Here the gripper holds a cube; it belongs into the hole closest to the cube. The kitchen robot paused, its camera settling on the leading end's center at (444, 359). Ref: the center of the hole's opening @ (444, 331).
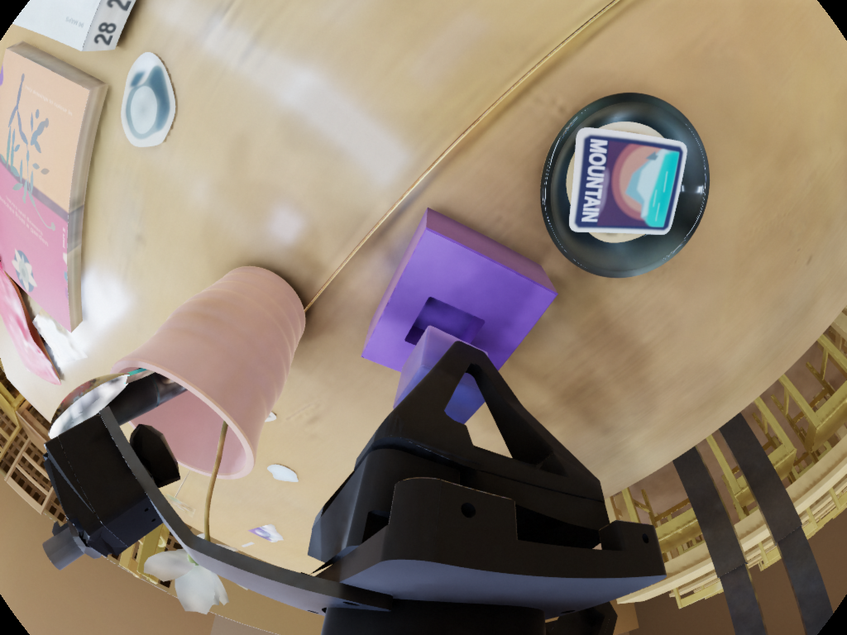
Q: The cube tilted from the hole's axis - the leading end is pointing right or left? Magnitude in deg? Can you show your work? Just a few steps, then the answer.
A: Leading end at (444, 359)
10 mm back along its center line: (442, 374)
If it were straight, that would be at (444, 374)
The difference has a component of 1.8 px left
At about 2.33 px/mm, that's 1.8 / 2.33 = 0.8 mm
Its rear end leans asin(0.8 / 10) = 5° that way, so its leading end points right
Answer: 5° right
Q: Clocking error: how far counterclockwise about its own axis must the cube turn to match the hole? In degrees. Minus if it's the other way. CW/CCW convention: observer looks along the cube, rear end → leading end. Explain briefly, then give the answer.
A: Across its leading end, its midline runs from (414, 346) to (472, 372)
Matched to the hole, that would run from (414, 346) to (472, 372)
So it's rolled about 0°
Answer: 0
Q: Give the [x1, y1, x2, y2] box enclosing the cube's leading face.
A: [401, 323, 489, 391]
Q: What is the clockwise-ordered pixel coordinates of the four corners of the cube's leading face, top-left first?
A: (428, 323), (489, 351), (457, 391), (401, 366)
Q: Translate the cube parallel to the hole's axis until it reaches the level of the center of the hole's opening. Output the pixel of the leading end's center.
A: (443, 331)
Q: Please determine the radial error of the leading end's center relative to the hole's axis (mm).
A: 0.4
